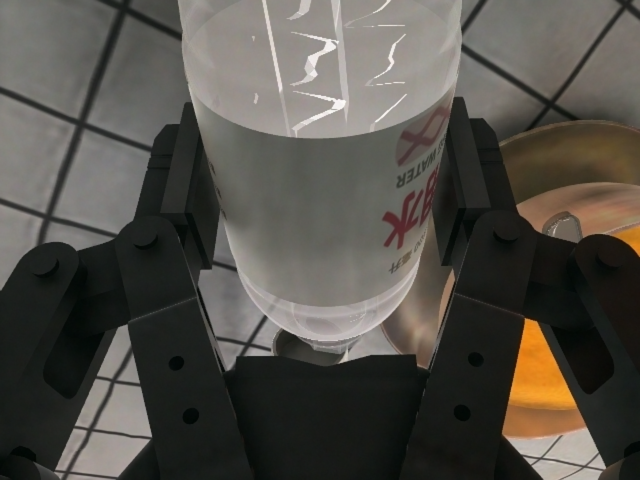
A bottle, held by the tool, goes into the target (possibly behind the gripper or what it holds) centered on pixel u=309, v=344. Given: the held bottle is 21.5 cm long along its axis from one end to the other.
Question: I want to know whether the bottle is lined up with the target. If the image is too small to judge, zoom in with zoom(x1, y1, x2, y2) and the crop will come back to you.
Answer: zoom(210, 120, 510, 420)
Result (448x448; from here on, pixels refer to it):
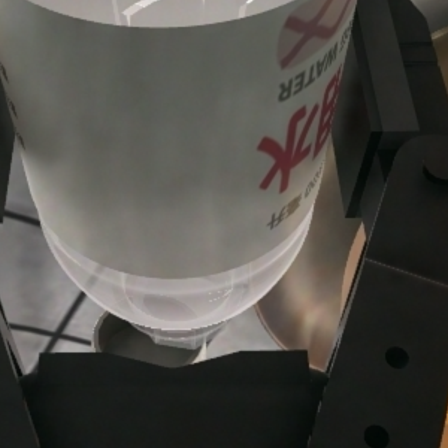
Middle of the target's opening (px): [148, 334]
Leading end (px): [183, 305]
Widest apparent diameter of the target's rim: 100 px
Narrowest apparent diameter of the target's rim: 77 px
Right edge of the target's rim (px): [198, 333]
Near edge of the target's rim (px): [148, 375]
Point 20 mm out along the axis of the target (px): [145, 279]
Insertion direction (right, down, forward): [0.02, 0.78, 0.62]
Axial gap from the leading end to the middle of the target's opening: 11.1 mm
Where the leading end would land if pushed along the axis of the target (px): [183, 335]
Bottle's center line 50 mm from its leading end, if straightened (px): [181, 141]
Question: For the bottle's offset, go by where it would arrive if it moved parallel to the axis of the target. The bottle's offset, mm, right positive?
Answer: 8.9 mm
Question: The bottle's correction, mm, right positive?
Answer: -8.9 mm
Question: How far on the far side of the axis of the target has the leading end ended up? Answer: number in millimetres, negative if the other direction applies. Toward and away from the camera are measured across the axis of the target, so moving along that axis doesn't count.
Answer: -0.5
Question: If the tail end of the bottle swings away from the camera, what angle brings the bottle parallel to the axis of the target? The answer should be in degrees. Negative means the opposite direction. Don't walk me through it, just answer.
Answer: 13
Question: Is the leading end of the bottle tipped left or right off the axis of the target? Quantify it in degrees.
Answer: Right, 1°
